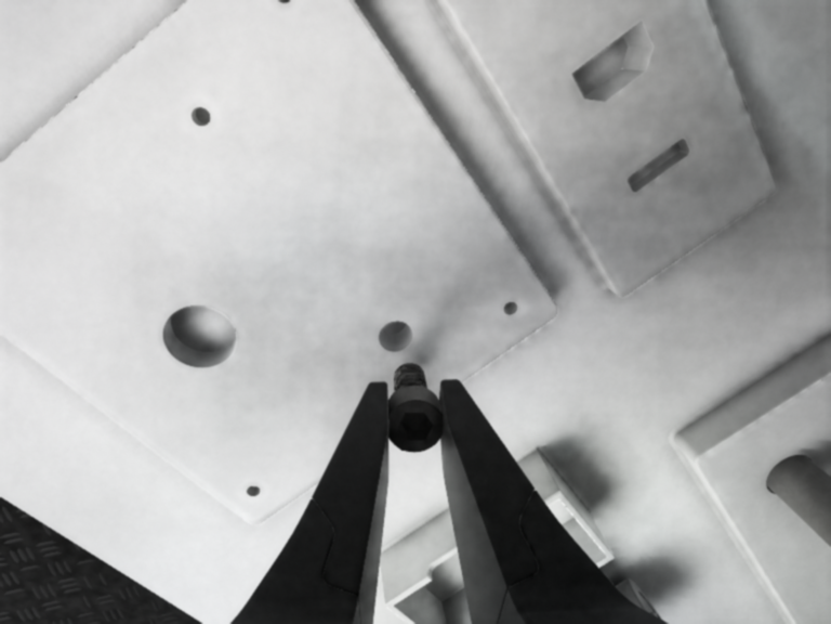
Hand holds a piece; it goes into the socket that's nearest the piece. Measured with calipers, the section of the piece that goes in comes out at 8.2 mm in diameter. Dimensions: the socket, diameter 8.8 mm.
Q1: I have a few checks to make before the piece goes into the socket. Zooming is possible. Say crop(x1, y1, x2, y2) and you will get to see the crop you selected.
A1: crop(300, 290, 490, 480)
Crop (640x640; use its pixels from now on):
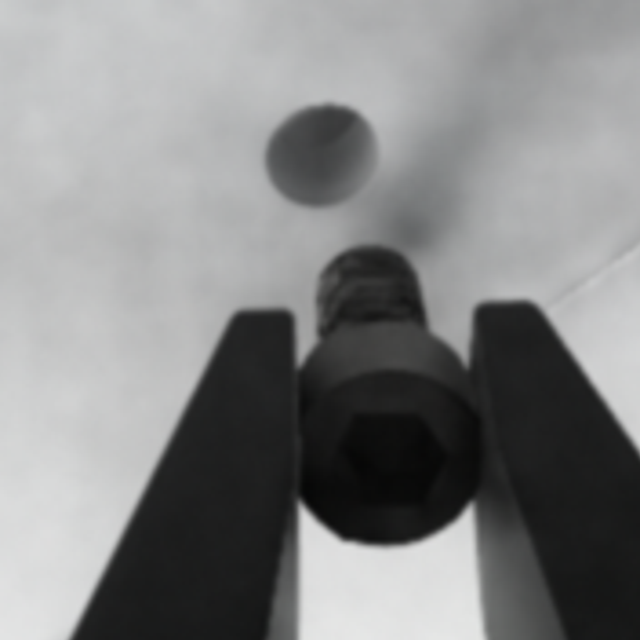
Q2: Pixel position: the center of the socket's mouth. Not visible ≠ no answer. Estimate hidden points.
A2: x=323, y=156
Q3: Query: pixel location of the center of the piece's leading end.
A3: x=367, y=291
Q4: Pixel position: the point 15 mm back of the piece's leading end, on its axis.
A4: x=377, y=372
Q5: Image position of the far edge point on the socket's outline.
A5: x=337, y=204
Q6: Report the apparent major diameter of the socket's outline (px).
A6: 113 px
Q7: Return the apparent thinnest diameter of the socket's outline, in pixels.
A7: 99 px
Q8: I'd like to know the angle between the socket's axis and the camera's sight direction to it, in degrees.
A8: 28°
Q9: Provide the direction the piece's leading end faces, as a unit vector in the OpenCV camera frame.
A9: [-0.06, -0.27, 0.96]
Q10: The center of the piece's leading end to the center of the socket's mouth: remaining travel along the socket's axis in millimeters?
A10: 6 mm
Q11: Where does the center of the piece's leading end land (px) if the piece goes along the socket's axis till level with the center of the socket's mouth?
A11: x=357, y=255
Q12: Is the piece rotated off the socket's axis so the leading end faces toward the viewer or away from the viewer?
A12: away
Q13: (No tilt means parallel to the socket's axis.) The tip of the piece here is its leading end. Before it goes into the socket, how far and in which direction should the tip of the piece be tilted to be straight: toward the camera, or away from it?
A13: 10° toward the camera
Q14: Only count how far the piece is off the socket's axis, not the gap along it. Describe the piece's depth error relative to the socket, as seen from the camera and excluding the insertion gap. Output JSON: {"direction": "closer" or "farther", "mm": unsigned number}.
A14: {"direction": "farther", "mm": 10}
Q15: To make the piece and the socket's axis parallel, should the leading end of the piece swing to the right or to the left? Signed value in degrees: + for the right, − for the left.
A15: -4
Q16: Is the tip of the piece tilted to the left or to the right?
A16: The tip is tilted to the right.
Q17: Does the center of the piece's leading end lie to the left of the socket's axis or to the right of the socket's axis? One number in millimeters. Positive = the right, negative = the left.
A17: 0
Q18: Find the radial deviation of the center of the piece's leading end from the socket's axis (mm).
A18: 10 mm
